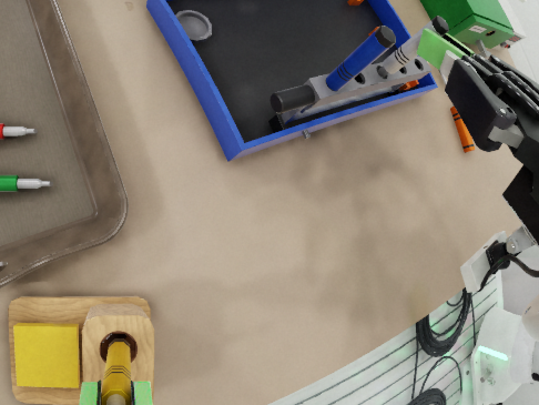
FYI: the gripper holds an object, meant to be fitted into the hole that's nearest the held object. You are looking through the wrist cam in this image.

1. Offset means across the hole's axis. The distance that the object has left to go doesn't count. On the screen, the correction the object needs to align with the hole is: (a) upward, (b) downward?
(b) downward
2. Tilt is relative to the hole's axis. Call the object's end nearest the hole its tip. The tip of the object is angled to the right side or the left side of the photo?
It is angled to the right side.
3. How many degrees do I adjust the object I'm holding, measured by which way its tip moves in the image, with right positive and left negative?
-3°
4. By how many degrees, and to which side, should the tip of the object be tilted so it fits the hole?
3° to the left
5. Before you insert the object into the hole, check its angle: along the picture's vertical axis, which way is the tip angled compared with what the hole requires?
Up
